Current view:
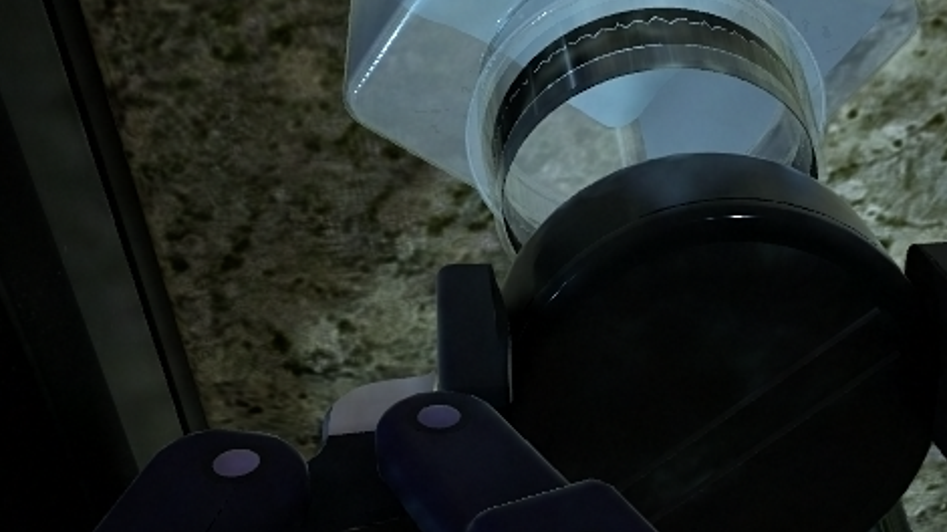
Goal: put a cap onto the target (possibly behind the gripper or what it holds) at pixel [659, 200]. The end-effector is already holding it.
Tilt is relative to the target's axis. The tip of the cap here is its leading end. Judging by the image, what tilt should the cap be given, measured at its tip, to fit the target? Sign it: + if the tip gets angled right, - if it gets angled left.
4°
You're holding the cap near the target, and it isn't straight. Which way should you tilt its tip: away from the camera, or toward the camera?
toward
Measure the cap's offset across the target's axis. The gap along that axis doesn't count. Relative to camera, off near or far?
Far
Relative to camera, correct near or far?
Near
